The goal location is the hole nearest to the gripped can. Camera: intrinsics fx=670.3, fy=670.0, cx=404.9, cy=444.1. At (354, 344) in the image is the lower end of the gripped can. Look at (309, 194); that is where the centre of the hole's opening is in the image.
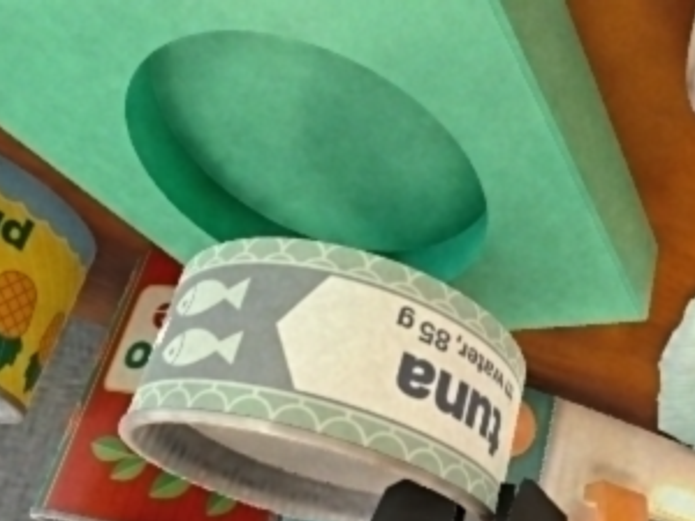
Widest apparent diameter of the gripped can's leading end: 358 px
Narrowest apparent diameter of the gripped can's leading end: 151 px
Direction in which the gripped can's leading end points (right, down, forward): [0.23, -0.93, 0.29]
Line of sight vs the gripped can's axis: 65.9 degrees
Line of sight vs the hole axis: 55.8 degrees
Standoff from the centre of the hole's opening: 23 mm
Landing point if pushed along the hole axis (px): (383, 244)
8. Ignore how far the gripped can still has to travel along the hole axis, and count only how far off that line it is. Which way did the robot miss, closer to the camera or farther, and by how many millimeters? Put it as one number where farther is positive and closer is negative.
+7 mm
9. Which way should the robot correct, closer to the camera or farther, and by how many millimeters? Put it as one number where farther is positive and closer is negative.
-7 mm
